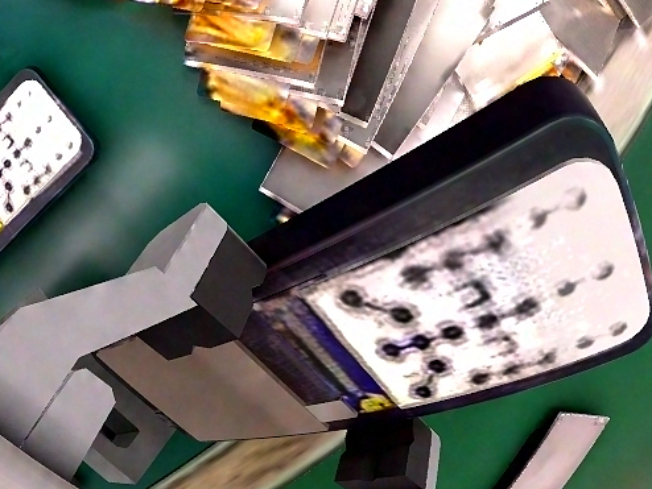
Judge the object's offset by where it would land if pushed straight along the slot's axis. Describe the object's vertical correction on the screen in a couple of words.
Move it up
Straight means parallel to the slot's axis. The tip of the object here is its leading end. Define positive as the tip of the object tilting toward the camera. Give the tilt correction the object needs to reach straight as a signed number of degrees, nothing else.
-4
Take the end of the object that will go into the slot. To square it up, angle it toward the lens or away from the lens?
Away from the lens
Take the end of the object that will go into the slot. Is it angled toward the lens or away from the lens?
Toward the lens
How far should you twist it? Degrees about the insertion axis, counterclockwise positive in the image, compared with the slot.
-5
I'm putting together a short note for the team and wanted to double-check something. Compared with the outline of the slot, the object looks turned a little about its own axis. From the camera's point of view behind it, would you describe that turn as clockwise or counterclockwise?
Counterclockwise
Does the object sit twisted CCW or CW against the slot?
It sits twisted 5° CCW.
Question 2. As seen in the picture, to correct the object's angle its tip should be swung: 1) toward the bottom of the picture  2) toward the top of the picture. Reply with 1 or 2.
1
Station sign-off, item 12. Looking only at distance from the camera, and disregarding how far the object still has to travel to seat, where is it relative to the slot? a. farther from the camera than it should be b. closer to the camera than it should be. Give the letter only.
a
